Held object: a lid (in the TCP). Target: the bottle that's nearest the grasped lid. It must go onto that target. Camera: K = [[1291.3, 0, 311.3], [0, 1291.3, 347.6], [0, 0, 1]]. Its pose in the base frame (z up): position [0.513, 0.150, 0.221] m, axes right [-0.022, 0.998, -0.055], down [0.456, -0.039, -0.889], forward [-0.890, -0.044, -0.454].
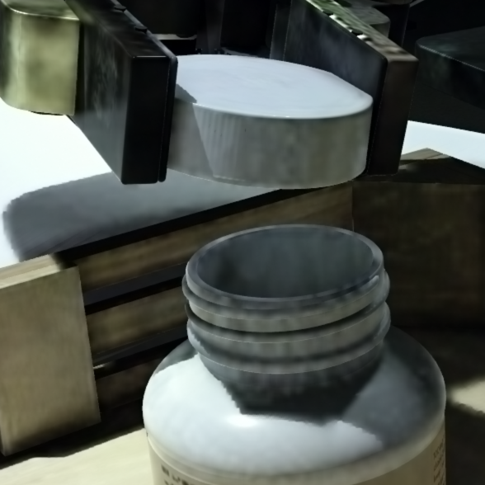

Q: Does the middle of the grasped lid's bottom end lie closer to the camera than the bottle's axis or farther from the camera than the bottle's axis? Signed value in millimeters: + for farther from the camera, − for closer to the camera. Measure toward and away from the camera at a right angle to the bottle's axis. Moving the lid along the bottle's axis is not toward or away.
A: 2.6
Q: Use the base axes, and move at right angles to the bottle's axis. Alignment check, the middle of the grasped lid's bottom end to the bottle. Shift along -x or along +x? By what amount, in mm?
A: 2.3 mm +x
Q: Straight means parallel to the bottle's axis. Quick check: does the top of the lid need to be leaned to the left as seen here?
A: Yes.
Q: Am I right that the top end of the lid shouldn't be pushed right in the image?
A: Yes
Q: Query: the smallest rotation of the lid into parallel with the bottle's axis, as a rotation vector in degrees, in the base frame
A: [10, 2, 0]
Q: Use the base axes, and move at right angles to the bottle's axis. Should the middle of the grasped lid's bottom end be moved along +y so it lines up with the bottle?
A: yes
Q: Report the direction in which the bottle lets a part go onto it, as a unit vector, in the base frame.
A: [0.00, 0.00, -1.00]
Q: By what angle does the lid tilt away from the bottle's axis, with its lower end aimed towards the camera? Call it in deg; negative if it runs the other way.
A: 1
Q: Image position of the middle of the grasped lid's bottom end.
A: (249, 150)
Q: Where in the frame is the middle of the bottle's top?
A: (285, 260)
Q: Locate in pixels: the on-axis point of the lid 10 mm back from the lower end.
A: (255, 93)
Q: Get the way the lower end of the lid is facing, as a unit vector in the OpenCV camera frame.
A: [-0.12, 0.90, 0.42]
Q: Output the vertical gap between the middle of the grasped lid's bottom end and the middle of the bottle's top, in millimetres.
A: 19.7
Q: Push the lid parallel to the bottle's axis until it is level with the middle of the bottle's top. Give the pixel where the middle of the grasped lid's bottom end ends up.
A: (258, 257)
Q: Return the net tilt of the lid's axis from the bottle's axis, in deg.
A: 10
